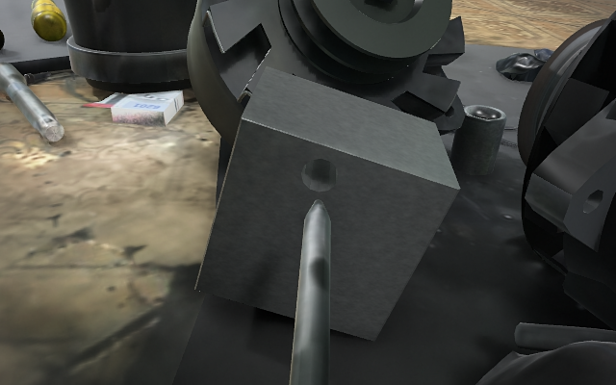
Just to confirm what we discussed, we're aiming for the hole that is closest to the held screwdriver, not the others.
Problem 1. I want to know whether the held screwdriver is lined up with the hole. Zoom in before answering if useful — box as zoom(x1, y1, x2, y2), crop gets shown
zoom(220, 40, 450, 270)
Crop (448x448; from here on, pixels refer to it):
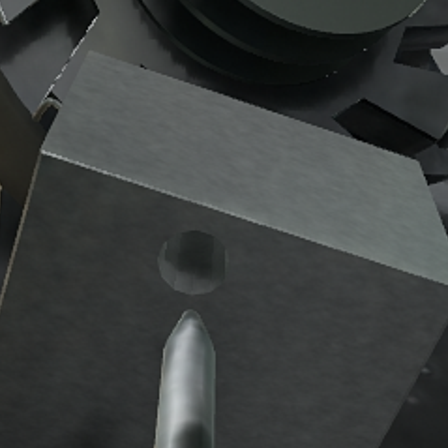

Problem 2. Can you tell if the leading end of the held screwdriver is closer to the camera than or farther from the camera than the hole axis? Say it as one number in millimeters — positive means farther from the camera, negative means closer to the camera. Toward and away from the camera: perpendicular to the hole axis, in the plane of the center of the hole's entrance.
-4.8

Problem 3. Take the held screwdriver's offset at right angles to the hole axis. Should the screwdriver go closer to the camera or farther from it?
Farther

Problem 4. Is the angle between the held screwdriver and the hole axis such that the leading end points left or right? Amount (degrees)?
left, 1.5°

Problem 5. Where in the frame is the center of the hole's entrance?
[193, 263]

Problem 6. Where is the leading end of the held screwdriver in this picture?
[190, 316]

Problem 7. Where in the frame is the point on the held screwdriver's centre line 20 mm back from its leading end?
[186, 405]

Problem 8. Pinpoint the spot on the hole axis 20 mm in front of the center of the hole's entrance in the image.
[186, 332]

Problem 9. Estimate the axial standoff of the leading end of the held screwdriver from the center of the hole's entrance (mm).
23.6 mm

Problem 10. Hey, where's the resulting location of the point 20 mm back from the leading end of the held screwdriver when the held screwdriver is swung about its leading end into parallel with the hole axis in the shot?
[181, 407]

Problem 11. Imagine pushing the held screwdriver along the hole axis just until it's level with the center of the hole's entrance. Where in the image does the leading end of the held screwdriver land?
[198, 235]
